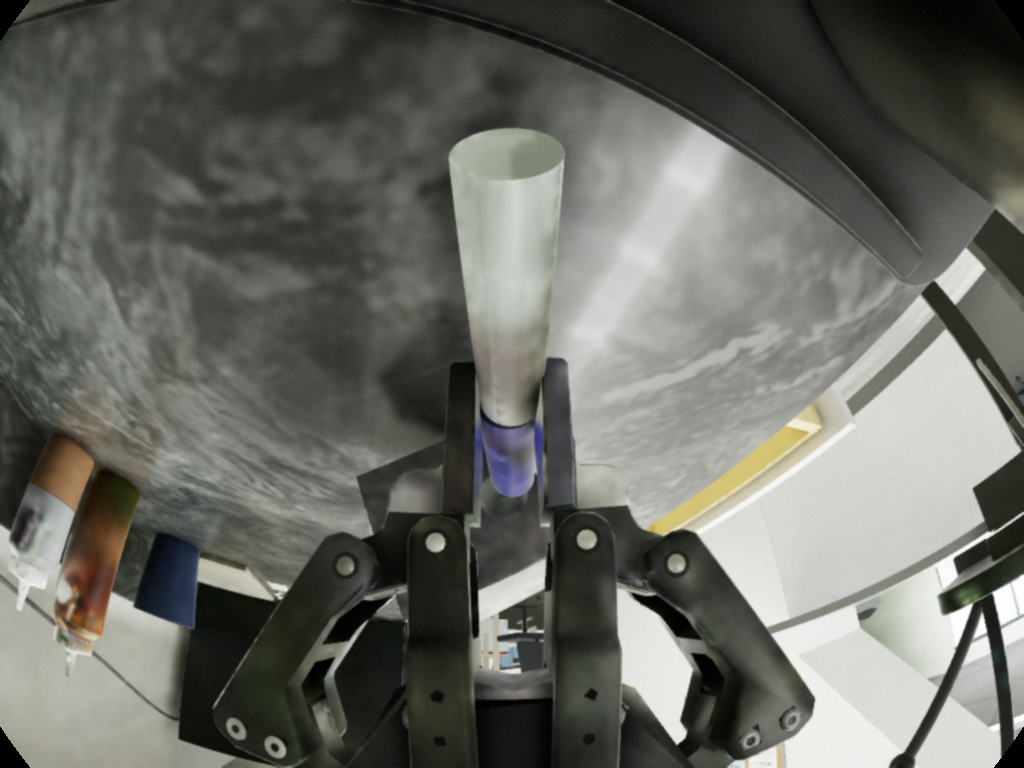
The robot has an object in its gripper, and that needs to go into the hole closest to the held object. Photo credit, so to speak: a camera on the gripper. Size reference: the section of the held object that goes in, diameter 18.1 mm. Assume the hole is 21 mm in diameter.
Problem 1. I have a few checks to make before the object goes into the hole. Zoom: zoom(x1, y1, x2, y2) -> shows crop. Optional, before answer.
zoom(430, 350, 650, 570)
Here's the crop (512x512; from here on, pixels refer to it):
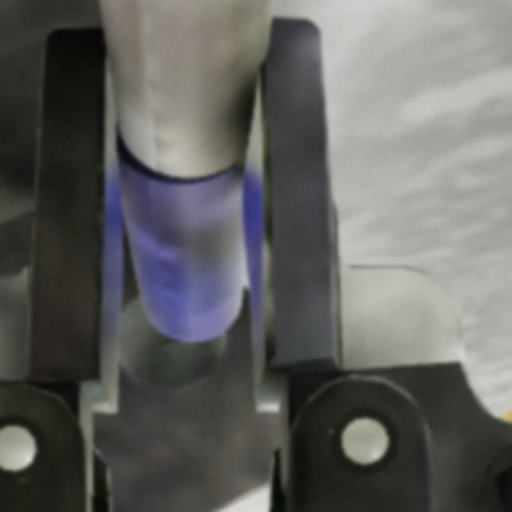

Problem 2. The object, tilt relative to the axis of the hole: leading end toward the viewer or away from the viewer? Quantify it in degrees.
away, 9°

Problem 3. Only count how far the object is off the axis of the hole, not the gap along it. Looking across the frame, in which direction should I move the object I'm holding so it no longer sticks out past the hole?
To the left.

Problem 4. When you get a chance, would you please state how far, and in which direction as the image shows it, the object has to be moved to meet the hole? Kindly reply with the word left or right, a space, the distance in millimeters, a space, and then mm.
left 5 mm
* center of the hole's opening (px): [169, 336]
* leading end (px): [191, 294]
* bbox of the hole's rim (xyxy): [114, 287, 225, 388]
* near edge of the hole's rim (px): [178, 387]
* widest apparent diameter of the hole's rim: 112 px
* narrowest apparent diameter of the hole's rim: 100 px
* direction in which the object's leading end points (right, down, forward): [0.04, 0.52, 0.85]
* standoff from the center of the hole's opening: 16 mm
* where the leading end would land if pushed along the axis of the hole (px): [197, 332]
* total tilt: 9°
